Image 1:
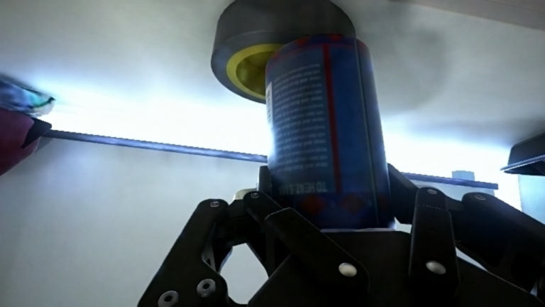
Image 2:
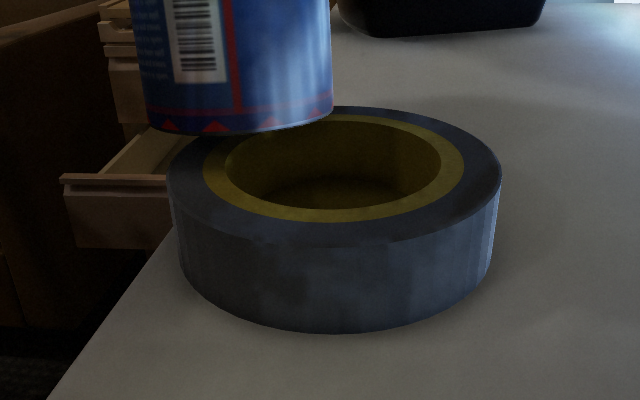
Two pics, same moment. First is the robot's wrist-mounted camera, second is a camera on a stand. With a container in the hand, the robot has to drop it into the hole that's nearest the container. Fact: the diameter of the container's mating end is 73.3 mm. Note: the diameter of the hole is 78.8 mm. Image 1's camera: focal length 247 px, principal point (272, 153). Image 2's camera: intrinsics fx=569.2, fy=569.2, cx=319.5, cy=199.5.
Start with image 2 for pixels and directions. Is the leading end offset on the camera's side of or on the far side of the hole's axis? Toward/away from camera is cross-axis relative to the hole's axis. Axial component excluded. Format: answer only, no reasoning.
far side
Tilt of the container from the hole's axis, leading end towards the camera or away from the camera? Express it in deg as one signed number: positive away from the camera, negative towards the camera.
-8
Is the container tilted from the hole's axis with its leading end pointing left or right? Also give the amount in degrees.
right, 1°
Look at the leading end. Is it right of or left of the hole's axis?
left
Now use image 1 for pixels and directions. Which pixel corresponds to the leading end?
(316, 69)
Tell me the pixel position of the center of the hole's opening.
(281, 79)
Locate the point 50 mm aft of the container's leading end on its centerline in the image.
(321, 135)
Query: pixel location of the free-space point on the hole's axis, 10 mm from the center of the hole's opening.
(280, 90)
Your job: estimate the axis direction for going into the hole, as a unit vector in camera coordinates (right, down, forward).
[0.11, -0.97, 0.21]
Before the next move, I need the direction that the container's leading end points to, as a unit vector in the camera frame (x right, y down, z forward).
[-0.03, -0.97, 0.24]
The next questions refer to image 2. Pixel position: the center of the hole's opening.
(332, 157)
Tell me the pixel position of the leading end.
(242, 114)
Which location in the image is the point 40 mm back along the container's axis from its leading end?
(232, 9)
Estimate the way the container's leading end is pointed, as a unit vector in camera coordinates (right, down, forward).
[0.05, 0.94, 0.35]
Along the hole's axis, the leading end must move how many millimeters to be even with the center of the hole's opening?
8.8 mm
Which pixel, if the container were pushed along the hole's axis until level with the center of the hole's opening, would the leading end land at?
(244, 135)
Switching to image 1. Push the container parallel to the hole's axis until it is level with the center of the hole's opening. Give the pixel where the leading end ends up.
(317, 57)
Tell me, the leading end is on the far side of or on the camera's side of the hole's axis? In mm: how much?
camera's side, 34.2 mm
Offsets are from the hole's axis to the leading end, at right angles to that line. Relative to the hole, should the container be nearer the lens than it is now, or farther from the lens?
Farther
